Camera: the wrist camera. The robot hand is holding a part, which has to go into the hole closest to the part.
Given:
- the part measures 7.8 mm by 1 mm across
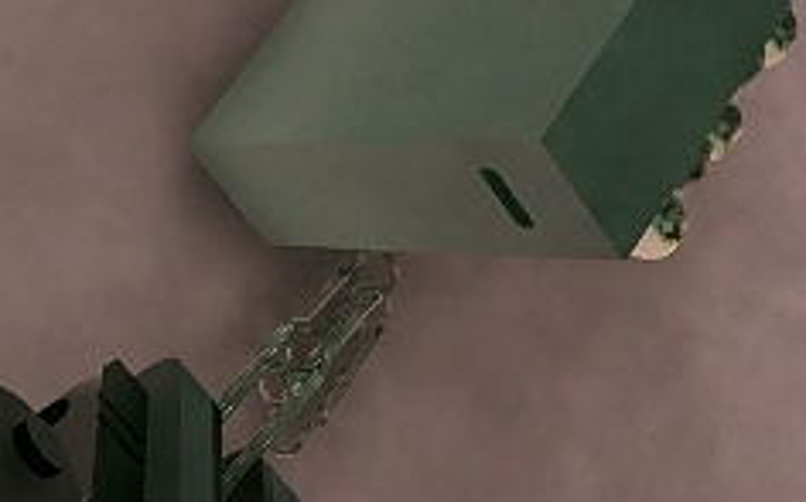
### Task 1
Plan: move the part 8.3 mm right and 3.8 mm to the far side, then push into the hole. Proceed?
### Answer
Not yet. Tilt the part's rear end 3.6 deg right and 2.4 deg to the far side, pivoting on its leading end. Turn it 3.5 deg clockwise, as seen from its rear end. Then make that move, and guide it straight in.
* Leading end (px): [321, 329]
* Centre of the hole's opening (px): [507, 198]
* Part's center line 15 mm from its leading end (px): [236, 434]
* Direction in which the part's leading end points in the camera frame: [0.60, -0.71, 0.37]

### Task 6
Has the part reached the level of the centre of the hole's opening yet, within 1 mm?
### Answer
No
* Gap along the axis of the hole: 26.9 mm
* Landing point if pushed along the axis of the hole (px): [453, 141]
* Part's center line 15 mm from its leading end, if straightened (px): [242, 441]
